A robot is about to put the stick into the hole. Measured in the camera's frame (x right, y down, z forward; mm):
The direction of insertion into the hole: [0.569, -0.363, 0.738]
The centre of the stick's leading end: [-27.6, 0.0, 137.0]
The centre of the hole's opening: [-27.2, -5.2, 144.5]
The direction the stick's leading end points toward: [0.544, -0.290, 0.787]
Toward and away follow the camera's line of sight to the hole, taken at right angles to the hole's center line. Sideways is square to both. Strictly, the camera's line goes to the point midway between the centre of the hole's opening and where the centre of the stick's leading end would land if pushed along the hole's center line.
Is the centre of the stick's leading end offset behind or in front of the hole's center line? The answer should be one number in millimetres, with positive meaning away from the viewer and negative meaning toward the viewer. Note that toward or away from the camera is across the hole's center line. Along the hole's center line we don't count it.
-3.3
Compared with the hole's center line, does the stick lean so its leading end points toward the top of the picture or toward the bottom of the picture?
Down
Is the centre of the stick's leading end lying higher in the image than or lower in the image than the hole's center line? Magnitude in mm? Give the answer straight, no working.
3.7 mm lower
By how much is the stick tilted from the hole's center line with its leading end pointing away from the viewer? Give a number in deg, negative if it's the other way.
4
